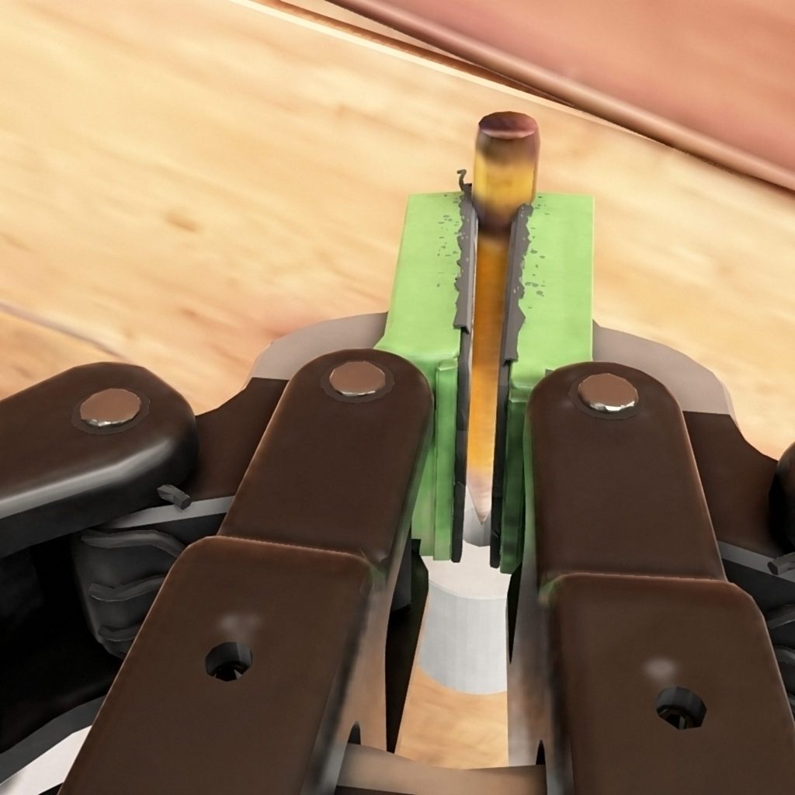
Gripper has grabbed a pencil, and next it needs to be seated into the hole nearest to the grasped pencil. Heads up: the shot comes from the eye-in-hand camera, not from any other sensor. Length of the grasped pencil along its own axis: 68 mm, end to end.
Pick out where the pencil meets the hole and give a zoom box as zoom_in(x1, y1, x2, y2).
zoom_in(330, 380, 670, 720)
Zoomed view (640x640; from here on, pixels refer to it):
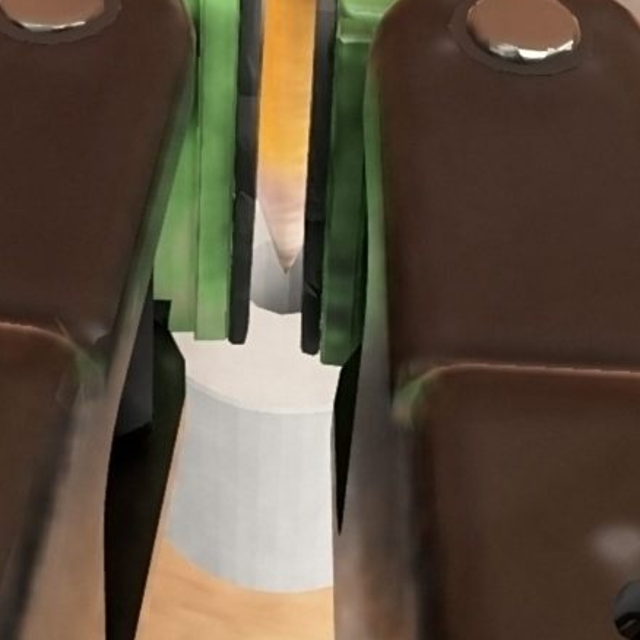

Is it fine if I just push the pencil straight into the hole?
No. Move the pencil 7.4 mm farther from the camera. Then guide it straight in.

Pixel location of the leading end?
(285, 274)

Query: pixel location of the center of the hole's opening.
(286, 275)

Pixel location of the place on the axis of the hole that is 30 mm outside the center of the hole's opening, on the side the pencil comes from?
(295, 37)

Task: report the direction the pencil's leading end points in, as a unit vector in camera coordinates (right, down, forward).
[0.02, 0.73, 0.69]

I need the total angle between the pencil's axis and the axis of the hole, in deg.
1
